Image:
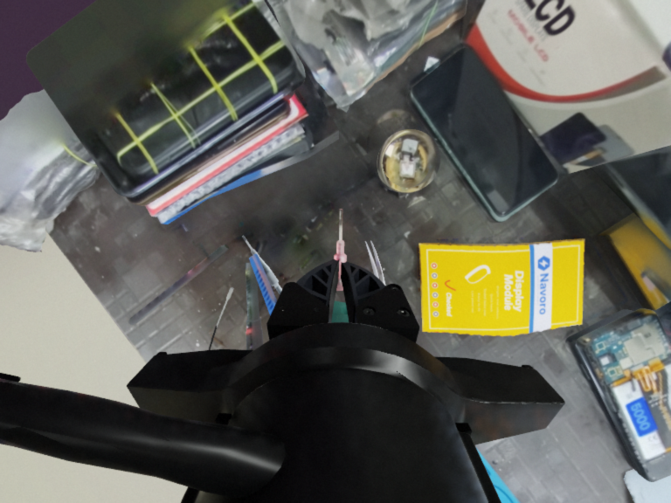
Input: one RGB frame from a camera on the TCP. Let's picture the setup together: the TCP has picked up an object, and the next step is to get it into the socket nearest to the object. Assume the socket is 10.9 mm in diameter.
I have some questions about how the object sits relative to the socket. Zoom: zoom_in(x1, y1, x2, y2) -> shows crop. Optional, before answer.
zoom_in(290, 230, 400, 340)
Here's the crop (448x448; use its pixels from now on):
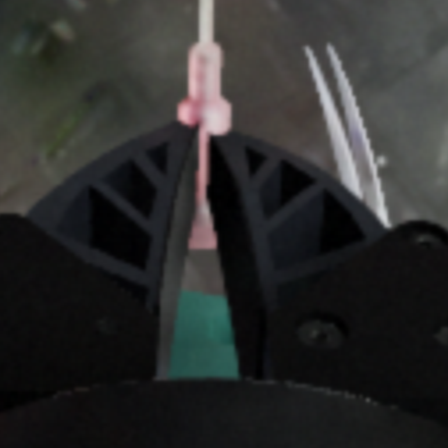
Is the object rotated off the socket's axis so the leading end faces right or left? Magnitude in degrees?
1.4° left
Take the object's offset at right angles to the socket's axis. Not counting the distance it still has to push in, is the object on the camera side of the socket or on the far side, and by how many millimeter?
On the camera side, 3.5 mm.
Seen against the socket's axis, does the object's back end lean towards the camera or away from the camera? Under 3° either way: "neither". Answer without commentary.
neither
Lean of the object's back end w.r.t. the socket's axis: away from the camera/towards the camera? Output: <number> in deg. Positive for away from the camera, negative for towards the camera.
-0.3
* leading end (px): (201, 236)
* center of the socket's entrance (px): (229, 329)
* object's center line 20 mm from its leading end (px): (203, 147)
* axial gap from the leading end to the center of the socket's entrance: 24.7 mm
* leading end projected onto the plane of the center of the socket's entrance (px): (202, 338)
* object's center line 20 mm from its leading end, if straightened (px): (201, 147)
